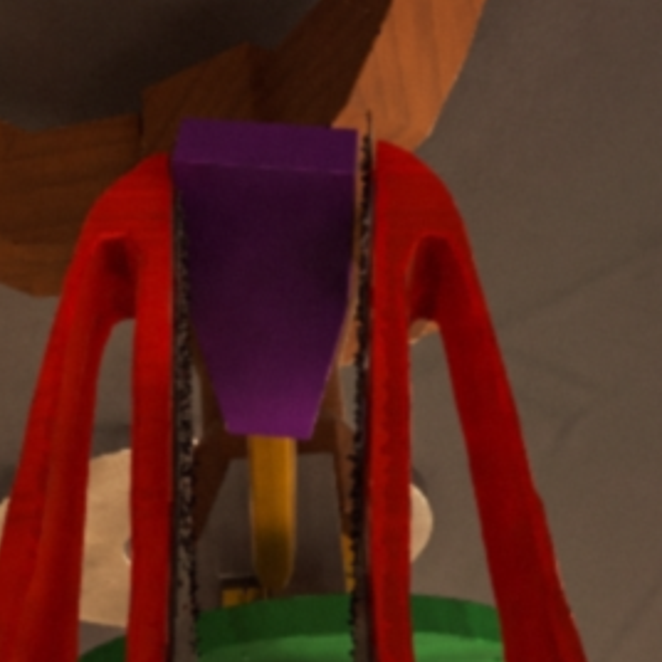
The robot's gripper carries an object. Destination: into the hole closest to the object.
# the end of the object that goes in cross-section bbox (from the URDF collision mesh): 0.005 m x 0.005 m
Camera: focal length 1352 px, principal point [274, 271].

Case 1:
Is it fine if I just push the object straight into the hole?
No. Tilt the object's tail end 8 degrees toward the camera, pivoting on its leading end. Roll it 11 degrees counterclockwise, as seen from its tail end. Shift the object 3.9 mm left and 2.0 mm toward the camera. Then guide it straight in.
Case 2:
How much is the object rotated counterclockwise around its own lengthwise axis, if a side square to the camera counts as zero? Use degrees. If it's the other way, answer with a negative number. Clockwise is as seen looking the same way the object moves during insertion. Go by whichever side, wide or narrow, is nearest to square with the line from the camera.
-8
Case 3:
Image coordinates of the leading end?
[274, 574]
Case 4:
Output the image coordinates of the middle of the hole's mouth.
[244, 596]
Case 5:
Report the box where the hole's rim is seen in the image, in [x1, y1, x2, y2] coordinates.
[220, 573, 268, 620]
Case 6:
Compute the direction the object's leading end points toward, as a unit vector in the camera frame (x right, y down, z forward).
[0.01, 0.68, 0.74]
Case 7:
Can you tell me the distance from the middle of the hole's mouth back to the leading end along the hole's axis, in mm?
2.5 mm
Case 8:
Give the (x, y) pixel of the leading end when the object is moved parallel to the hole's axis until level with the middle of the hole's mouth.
[274, 581]
